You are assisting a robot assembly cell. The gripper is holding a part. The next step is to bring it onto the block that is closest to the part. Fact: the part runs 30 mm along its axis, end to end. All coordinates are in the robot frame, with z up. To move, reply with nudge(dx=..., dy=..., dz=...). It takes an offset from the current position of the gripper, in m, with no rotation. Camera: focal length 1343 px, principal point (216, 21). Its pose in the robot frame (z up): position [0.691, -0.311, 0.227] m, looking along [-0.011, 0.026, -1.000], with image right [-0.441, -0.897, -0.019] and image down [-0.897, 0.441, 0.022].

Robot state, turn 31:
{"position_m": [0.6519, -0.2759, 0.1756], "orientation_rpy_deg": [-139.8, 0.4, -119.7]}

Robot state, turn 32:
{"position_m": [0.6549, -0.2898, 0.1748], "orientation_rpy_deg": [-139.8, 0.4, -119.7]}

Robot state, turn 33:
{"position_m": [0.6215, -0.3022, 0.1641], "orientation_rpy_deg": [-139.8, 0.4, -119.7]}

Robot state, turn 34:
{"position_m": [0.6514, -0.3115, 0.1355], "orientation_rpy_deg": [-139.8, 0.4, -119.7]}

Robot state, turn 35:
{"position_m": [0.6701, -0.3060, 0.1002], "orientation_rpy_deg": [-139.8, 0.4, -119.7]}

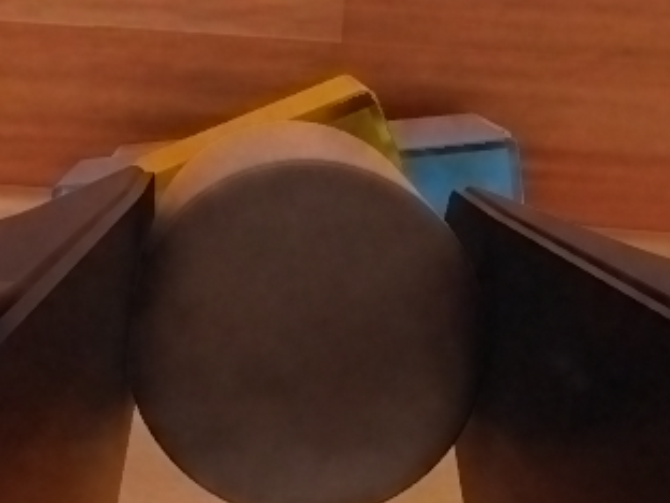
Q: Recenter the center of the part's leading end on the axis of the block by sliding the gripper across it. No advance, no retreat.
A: nudge(dx=-0.0018, dy=0.0001, dz=0.0000)

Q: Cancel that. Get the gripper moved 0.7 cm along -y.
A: nudge(dx=0.0000, dy=-0.0070, dz=0.0000)

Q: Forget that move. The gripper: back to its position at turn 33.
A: nudge(dx=-0.0486, dy=0.0038, dz=0.0639)

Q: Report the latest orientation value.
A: [-139.8, 0.4, -119.7]
